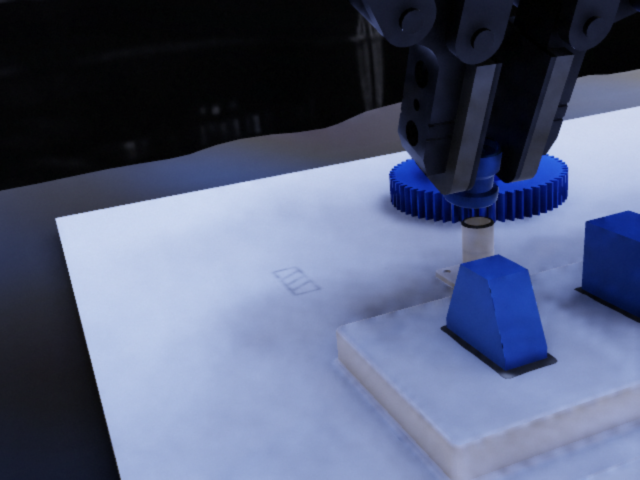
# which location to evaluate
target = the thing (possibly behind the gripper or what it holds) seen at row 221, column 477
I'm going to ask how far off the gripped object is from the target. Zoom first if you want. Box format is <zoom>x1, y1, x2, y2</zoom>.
<zoom>410, 150, 510, 250</zoom>
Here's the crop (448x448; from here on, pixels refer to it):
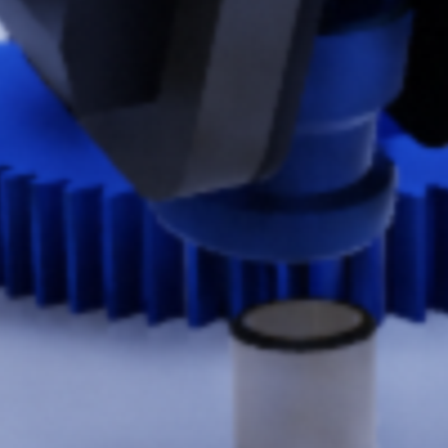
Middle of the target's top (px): (302, 318)
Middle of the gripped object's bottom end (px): (266, 208)
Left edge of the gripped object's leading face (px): (142, 198)
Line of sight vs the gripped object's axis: 62°
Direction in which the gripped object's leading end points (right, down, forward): [-0.01, 0.85, 0.53]
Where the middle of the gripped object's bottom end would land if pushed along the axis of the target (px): (268, 272)

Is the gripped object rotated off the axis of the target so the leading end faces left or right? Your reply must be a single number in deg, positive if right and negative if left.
-7

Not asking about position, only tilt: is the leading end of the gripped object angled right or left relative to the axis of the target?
Left

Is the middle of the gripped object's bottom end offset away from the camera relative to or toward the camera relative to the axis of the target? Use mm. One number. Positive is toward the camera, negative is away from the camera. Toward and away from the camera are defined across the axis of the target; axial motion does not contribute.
-8.5

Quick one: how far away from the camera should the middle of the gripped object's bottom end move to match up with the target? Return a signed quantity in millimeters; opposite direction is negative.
-8.5

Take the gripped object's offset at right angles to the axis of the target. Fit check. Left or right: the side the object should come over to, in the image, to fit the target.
Right

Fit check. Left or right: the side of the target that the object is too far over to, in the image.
Left

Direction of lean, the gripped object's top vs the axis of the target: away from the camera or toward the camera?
Toward

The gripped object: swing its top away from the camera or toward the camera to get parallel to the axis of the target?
Away
